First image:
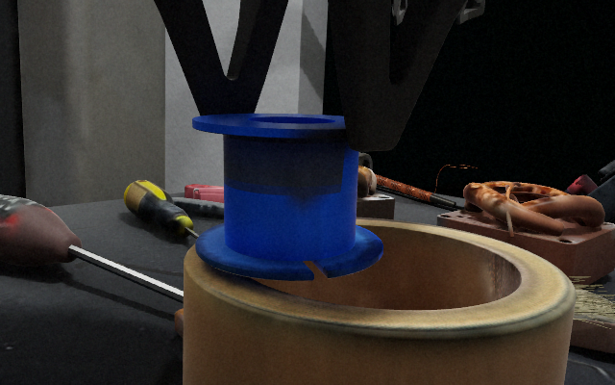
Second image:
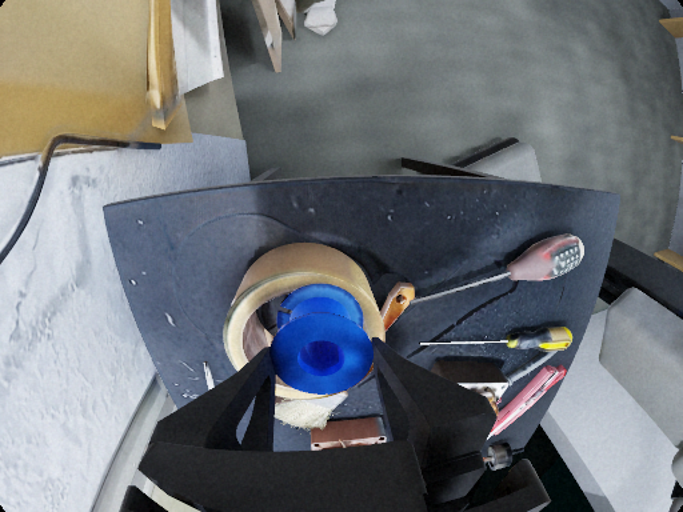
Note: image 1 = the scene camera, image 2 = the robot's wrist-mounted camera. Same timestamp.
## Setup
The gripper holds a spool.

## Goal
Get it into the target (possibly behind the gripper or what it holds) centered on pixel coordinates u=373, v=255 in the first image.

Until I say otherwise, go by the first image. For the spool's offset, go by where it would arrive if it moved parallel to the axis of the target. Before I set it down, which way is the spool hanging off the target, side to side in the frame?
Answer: Left
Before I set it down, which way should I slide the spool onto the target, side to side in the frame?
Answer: Right
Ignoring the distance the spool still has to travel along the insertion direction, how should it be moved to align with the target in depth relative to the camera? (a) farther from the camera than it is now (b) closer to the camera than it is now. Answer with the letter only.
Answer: a
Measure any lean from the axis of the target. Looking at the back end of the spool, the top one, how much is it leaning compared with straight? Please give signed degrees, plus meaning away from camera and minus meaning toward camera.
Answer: -3°
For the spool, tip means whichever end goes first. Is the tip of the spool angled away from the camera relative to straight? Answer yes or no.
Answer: yes
